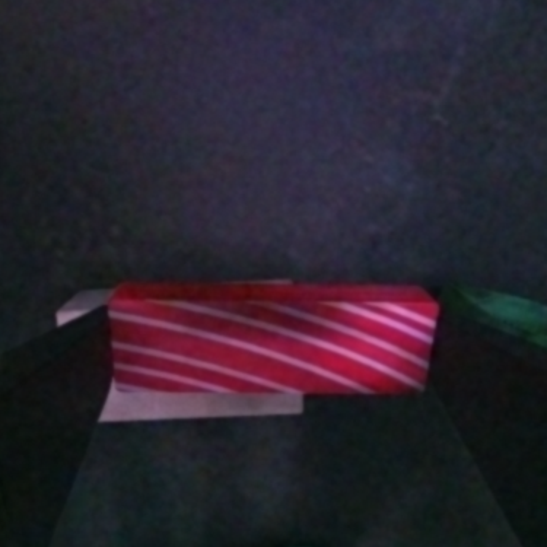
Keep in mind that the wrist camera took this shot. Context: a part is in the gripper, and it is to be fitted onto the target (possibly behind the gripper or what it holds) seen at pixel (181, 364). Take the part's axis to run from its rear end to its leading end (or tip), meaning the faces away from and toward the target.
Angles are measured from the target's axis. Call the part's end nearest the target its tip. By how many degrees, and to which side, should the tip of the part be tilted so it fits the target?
2° to the right

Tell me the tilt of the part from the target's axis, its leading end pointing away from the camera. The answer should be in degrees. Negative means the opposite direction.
-6

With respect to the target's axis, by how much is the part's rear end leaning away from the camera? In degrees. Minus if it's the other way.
6

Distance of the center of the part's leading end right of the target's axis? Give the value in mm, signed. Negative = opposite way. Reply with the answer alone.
23

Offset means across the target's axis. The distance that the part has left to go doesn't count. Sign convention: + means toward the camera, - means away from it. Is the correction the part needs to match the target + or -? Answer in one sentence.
The correction is -.

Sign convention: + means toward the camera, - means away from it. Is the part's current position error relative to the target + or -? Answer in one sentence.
The error is +.

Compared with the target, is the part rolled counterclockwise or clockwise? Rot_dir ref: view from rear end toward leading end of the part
clockwise
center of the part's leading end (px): (268, 327)
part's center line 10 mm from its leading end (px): (272, 349)
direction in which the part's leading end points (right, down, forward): [-0.01, -0.31, 0.95]
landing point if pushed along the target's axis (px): (266, 310)
